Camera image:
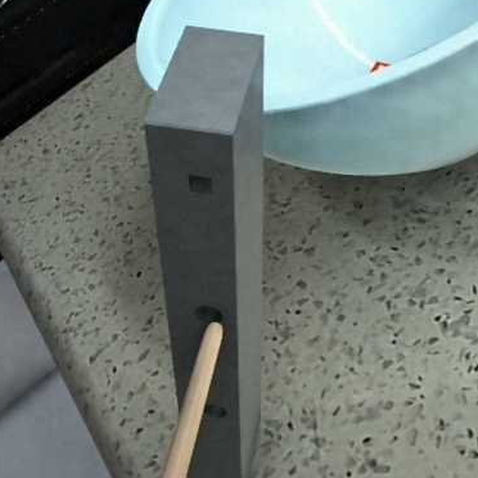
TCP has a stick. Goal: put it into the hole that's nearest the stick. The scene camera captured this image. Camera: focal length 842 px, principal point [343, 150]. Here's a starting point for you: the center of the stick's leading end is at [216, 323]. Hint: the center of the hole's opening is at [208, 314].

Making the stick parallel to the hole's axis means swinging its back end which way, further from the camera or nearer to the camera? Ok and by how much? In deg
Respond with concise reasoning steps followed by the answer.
If it were straight, the stick would be seen about 56° from end-on
It's seen about 80° from end-on
Its back end leans 80 - 56 = 24° further from the camera, so its leading end points nearer to the camera
So: Nearer, 24°

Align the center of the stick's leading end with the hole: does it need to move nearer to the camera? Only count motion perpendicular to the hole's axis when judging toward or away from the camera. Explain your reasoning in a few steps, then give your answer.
Leading end at [216, 323], hole at [208, 314]
Gap along the axis ≈ 4.7 mm
Pushed straight in, it lands at [221, 304]
Its miss has a component of 12.8 px nearer to the camera
Scale that way ≈ 2.74 px/mm
Offset = 12.8 / 2.74 = 4.7 mm
So: No

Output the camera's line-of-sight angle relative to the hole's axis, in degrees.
56°

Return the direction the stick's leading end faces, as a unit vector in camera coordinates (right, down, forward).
[0.22, -0.89, 0.40]

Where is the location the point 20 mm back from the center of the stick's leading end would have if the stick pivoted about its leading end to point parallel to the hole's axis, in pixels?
[193, 409]

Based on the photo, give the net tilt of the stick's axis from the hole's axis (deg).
24°
